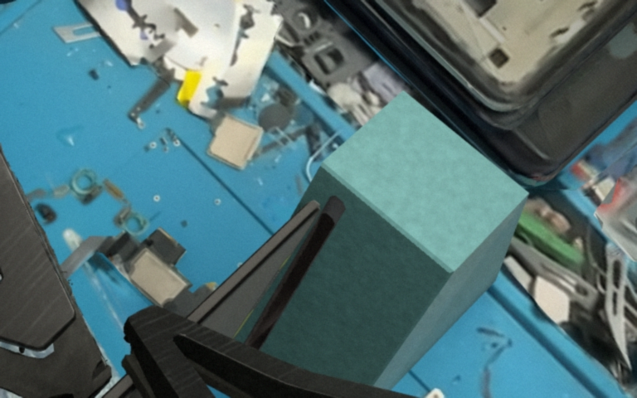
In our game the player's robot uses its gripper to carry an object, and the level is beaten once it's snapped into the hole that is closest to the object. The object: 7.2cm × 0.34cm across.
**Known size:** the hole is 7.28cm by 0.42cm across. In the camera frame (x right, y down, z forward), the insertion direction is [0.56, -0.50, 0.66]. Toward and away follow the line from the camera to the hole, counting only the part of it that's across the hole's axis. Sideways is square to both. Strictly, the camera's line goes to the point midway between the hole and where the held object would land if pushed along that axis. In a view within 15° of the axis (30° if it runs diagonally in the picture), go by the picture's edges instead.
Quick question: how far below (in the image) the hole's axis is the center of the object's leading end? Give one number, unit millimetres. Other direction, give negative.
-5.3

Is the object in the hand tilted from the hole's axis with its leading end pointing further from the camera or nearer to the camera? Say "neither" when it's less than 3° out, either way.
Further

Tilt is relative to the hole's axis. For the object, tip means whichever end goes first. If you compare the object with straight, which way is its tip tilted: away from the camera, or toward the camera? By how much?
Away from the camera, 15.2 degrees

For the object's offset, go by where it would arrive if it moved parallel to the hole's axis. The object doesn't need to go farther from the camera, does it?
Yes, it does.

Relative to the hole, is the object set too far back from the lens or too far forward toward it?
Too far forward toward the lens, 6.2 mm.

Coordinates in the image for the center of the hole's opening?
(283, 294)

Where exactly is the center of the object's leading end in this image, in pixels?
(263, 285)

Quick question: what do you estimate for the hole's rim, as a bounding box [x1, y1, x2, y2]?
[235, 211, 336, 368]

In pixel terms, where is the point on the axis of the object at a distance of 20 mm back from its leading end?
(230, 318)

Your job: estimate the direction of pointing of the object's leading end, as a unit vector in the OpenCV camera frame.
[0.40, -0.38, 0.83]

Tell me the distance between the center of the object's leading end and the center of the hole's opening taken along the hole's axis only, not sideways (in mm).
7.9 mm

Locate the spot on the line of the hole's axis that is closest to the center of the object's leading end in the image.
(266, 309)

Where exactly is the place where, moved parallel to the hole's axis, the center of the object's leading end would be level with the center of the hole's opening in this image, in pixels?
(280, 270)
